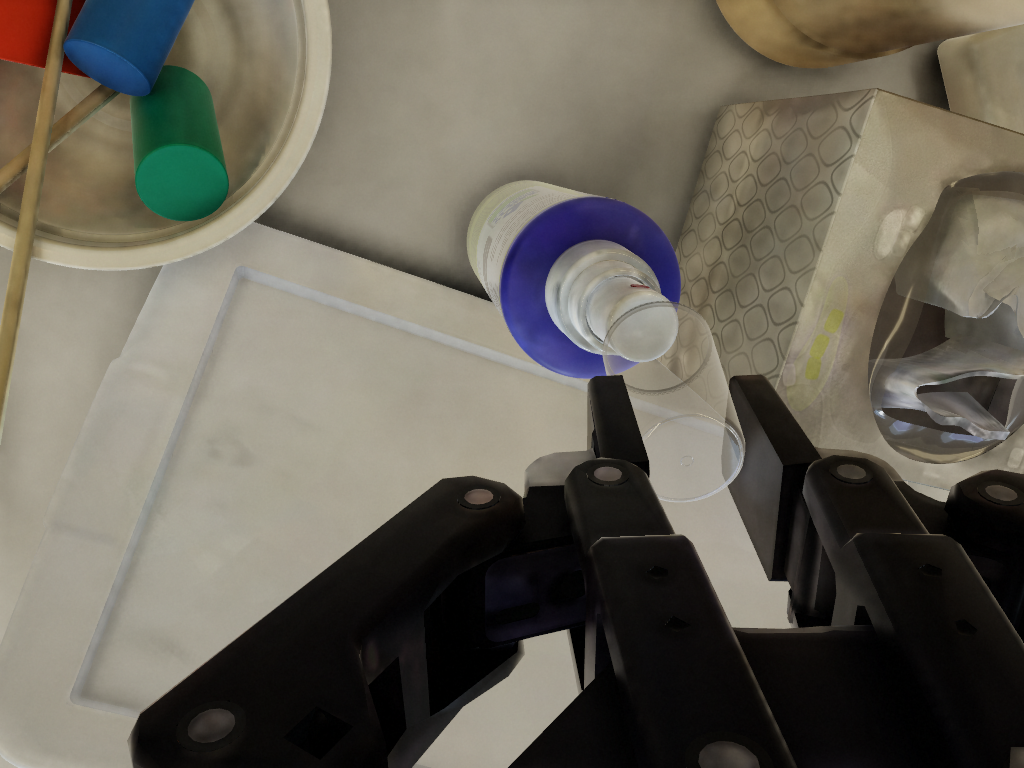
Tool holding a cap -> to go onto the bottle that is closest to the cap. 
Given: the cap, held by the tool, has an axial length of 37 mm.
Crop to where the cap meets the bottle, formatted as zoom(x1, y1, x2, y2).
zoom(500, 210, 800, 510)
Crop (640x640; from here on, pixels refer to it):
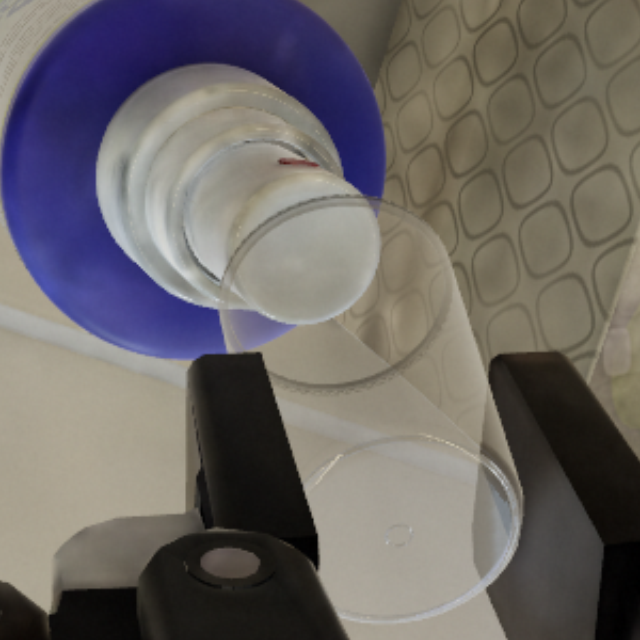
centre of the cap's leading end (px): [335, 296]
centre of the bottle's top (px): [307, 250]
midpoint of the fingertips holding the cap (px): [369, 442]
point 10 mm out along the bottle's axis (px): [334, 270]
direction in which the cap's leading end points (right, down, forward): [-0.01, -0.57, 0.82]
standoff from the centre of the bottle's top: 8.2 mm
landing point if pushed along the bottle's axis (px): [313, 279]
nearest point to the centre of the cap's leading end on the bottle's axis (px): [329, 266]
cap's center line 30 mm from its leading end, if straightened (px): [435, 372]
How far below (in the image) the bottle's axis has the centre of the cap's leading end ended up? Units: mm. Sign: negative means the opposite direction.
3.0
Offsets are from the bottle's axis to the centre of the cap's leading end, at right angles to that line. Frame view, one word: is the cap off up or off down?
down
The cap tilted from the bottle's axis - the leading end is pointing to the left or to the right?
right
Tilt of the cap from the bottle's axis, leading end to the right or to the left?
right
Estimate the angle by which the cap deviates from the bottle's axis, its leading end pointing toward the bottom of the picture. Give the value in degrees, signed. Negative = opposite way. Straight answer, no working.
-20.1
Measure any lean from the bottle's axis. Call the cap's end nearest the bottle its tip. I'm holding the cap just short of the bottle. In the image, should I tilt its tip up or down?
Down
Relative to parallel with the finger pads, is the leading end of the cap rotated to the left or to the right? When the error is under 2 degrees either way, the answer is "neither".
neither
